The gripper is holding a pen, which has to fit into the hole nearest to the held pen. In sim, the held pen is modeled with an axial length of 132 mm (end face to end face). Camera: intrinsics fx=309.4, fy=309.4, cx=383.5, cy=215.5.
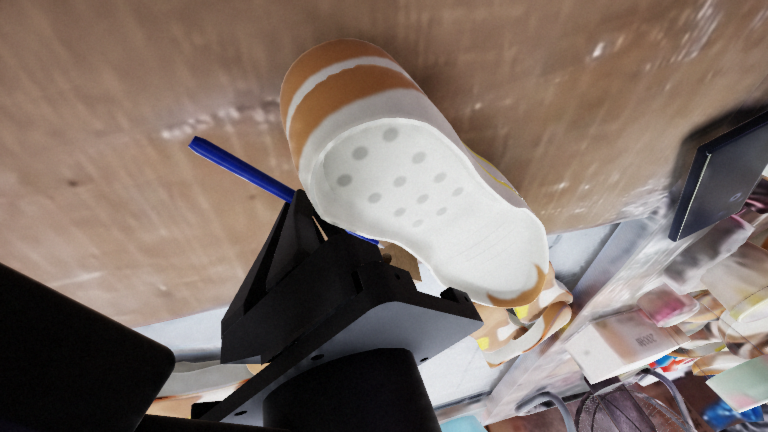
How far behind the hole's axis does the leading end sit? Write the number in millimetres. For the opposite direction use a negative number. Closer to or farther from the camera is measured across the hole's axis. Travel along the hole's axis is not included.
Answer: -5.6
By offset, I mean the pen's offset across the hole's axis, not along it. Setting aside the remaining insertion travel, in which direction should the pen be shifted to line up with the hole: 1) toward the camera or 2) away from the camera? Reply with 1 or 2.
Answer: 2
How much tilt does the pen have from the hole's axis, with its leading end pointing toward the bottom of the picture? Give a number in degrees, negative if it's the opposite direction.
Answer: 6.9
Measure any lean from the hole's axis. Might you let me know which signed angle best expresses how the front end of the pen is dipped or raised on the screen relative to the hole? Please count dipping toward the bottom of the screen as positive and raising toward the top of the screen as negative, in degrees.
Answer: +6.9°
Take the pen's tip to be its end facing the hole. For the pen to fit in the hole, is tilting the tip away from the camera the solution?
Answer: Yes
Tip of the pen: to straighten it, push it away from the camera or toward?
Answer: Away
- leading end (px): [384, 247]
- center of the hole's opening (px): [386, 259]
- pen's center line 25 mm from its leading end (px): [359, 233]
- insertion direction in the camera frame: [0.54, 0.28, 0.79]
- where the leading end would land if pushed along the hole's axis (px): [395, 251]
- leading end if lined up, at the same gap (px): [374, 255]
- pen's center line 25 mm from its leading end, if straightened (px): [363, 239]
